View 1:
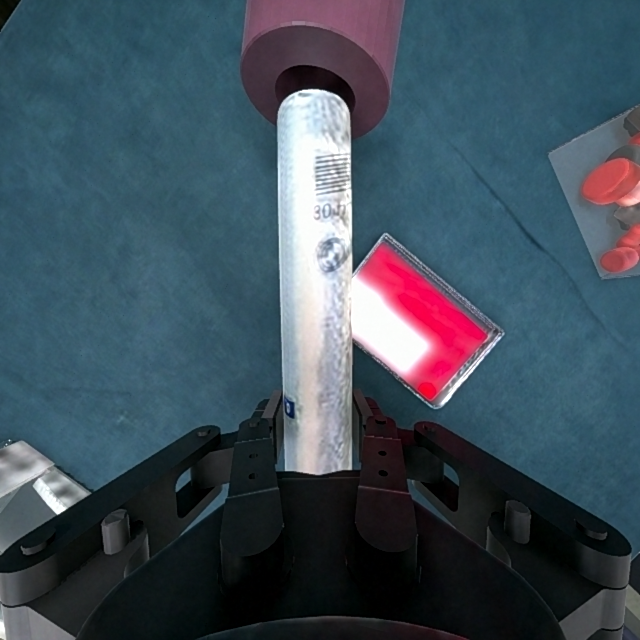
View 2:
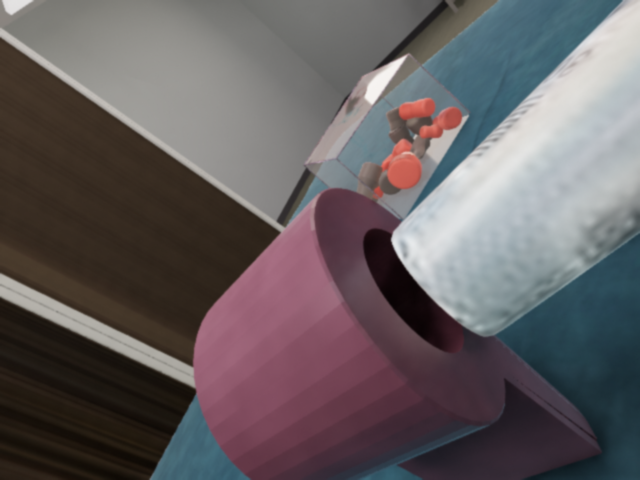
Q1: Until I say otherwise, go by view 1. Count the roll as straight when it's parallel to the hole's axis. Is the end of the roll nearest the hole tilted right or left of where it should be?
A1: left
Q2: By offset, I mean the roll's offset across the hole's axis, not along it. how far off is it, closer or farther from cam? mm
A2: farther, 3.8 mm
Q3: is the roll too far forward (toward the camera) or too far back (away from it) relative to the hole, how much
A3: too far back, 3.8 mm
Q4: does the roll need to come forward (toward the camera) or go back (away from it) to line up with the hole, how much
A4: forward, 3.8 mm
